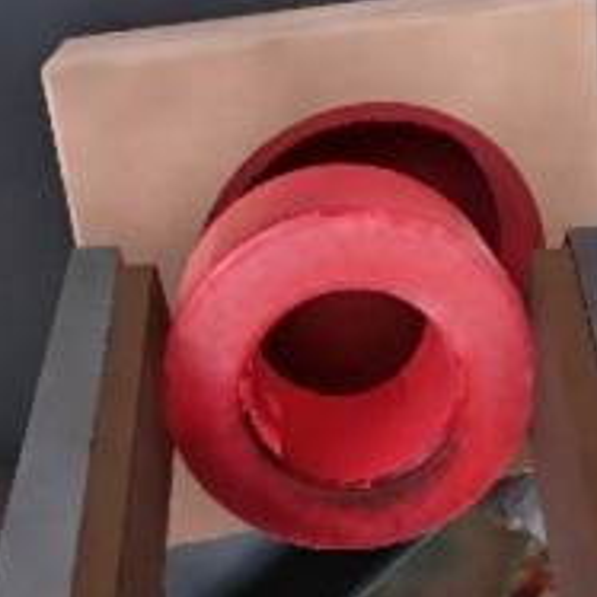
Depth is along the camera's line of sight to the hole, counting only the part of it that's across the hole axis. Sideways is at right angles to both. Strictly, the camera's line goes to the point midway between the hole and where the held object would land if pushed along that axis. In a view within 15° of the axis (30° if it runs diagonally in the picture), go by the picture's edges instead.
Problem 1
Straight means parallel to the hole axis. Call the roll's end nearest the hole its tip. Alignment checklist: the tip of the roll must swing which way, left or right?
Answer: left
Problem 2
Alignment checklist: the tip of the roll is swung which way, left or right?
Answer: right
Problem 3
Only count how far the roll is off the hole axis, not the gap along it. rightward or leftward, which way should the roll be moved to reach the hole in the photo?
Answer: rightward
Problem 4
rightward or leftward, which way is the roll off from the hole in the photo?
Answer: leftward
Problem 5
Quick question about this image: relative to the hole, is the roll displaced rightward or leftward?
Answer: It's displaced leftward.
